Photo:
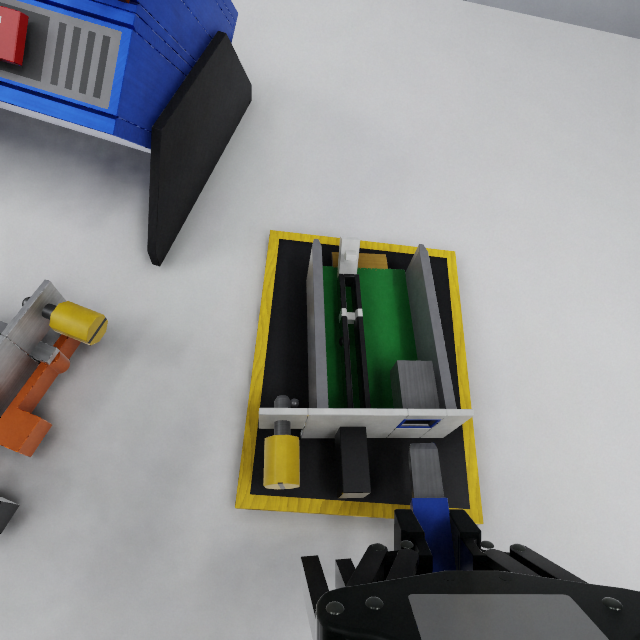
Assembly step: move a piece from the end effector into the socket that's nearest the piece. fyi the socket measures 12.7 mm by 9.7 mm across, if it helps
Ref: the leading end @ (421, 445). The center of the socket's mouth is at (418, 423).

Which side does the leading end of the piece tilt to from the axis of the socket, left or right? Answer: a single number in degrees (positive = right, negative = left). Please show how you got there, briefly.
Leading end at (421, 445)
30 mm back along its center line: (430, 519)
If it were straight, that would be at (432, 520)
The difference has a component of 1.8 px left
At about 2.53 px/mm, that's 1.8 / 2.53 = 0.7 mm
Its tail end leans asin(0.7 / 30) = 1° that way, so its leading end points right
So: 1
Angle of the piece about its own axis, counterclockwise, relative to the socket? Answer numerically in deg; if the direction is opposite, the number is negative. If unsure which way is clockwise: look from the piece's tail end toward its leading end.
13
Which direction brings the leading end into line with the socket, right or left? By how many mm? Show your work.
Leading end at (421, 445), socket at (418, 423)
Gap along the axis ≈ 9.4 mm
Pushed straight in, it lands at (418, 424)
Its miss has a component of 0.4 px right
Scale that way ≈ 2.28 px/mm
Offset = 0.4 / 2.28 = 0.2 mm
So: left, 0.2 mm
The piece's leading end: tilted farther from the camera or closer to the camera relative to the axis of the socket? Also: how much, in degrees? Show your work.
If it were straight, the piece would be seen about 77° from end-on
It's seen about 72° from end-on
Its tail end leans 77 - 72 = 5° closer to the camera, so its leading end points farther from the camera
So: farther, 5 deg
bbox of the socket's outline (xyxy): [400, 420, 436, 427]
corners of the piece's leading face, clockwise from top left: (409, 442), (435, 442), (433, 448), (408, 448)
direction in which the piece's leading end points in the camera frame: [0.01, -0.83, 0.55]
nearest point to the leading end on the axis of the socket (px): (421, 445)
